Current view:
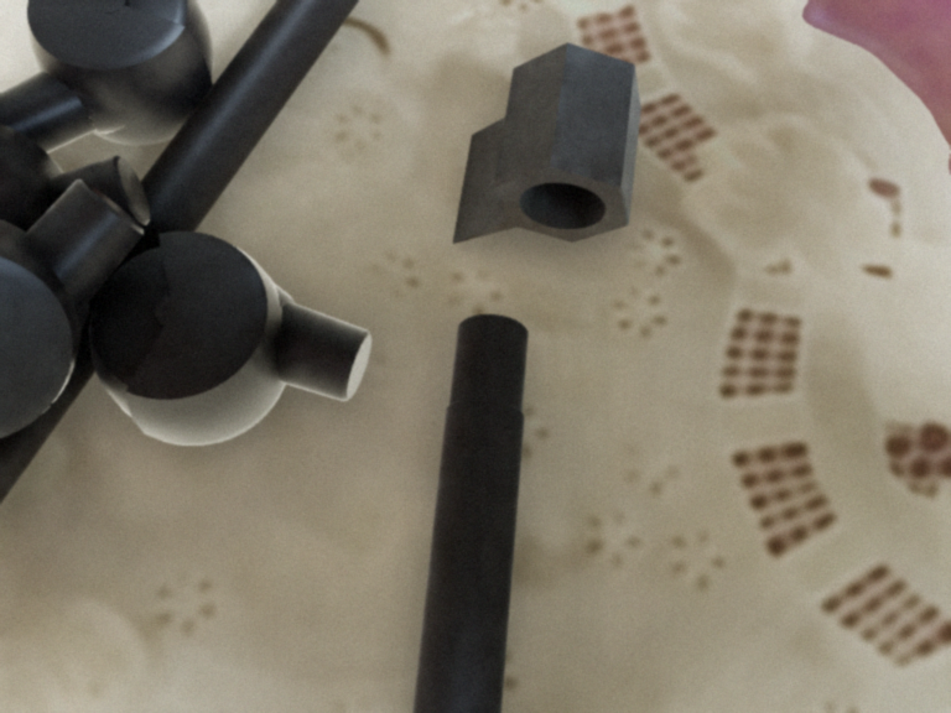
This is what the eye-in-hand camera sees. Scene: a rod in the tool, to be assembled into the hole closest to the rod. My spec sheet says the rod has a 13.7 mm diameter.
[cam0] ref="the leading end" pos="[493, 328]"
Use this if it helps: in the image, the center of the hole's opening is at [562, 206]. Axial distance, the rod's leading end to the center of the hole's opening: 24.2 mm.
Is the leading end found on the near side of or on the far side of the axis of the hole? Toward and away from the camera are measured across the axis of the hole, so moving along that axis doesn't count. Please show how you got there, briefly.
Leading end at [493, 328], hole at [562, 206]
Gap along the axis ≈ 24.2 mm
Pushed straight in, it lands at [511, 212]
Its miss has a component of 13.0 px to the far side
Scale that way ≈ 2.76 px/mm
Offset = 13.0 / 2.76 = 4.7 mm
Answer: far side
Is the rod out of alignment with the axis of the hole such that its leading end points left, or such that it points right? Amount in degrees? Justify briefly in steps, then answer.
Leading end at [493, 328]
50 mm back along its center line: [466, 608]
If it were straight, that would be at [449, 607]
The difference has a component of 17.1 px right
At about 6.18 px/mm, that's 17.1 / 6.18 = 2.8 mm
Its back end leans asin(2.8 / 50) = 3° that way, so its leading end points left
Answer: 3° left
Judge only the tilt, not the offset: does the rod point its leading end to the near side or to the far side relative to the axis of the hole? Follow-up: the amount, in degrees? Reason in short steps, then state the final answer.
Leading end at [493, 328]
50 mm back along its center line: [466, 608]
If it were straight, that would be at [449, 607]
The difference has a component of 0.6 px to the near side
At about 0.96 px/mm, that's 0.6 / 0.96 = 0.6 mm
Its back end leans asin(0.6 / 50) = 1° that way, so its leading end points to the far side
Answer: 1° to the far side
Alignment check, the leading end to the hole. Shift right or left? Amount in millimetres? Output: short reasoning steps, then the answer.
Leading end at [493, 328], hole at [562, 206]
Gap along the axis ≈ 24.2 mm
Pushed straight in, it lands at [511, 212]
Its miss has a component of 49.5 px left
Scale that way ≈ 5.35 px/mm
Offset = 49.5 / 5.35 = 9.3 mm
Answer: 9.3 mm right
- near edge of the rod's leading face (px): [494, 313]
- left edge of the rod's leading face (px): [457, 325]
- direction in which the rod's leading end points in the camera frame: [0.09, -0.92, 0.39]
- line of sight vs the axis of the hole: 59°
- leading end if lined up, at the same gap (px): [546, 325]
